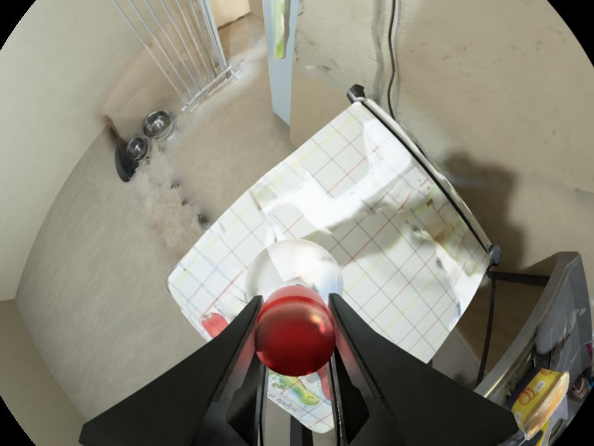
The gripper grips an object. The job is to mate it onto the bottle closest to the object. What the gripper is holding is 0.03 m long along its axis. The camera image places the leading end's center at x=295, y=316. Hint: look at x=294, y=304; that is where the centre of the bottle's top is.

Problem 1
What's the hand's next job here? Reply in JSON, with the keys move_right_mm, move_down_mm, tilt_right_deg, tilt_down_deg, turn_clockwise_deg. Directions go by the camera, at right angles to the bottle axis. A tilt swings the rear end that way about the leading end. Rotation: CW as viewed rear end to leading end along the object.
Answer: {"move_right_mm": -0.3, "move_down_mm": 1.6, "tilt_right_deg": 0, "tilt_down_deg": 0, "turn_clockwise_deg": 0}
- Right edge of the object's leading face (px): x=328, y=315
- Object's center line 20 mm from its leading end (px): x=295, y=333
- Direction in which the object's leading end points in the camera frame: [-0.01, 0.08, 1.00]
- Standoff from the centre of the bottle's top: 26.5 mm
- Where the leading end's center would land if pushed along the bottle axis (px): x=295, y=301
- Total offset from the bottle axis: 1.6 mm
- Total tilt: 0°
